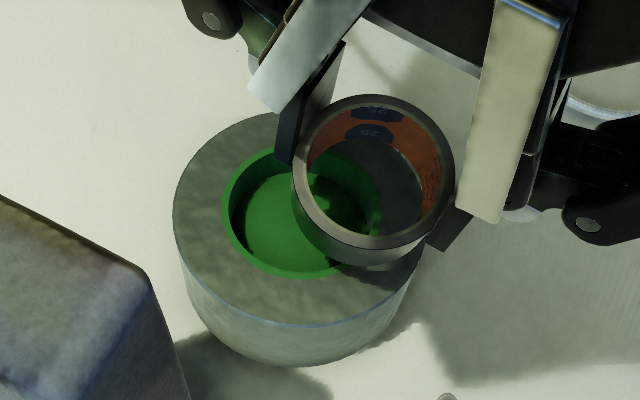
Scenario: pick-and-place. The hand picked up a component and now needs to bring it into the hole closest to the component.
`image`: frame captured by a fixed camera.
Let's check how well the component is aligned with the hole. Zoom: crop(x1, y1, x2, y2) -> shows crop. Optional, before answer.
crop(150, 20, 530, 400)
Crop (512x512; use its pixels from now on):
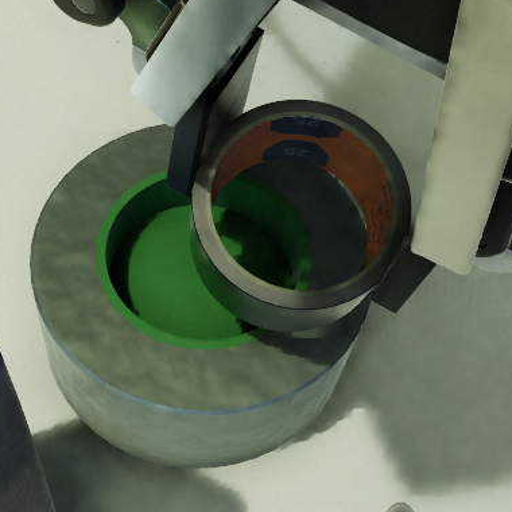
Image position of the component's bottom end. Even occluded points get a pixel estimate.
(287, 235)
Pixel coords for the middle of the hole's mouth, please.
(204, 251)
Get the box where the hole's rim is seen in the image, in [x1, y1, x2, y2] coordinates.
[105, 173, 301, 339]
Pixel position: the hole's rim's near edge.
(187, 338)
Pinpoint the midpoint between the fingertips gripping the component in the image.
(296, 218)
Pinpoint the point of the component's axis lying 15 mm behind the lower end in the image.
(295, 215)
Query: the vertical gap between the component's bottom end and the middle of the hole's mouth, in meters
0.0210
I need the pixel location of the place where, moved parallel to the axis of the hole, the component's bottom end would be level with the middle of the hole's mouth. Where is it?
(276, 280)
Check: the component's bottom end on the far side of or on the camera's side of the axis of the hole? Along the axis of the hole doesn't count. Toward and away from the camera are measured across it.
Camera's side
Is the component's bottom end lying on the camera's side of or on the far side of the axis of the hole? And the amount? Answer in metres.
0.0050 m to the camera's side
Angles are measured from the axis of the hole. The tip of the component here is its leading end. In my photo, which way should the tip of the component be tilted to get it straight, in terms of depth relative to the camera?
Toward the camera
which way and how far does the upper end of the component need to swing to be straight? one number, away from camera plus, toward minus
+17°
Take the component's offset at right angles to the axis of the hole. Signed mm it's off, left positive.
-19.4 mm
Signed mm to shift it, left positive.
19.4 mm
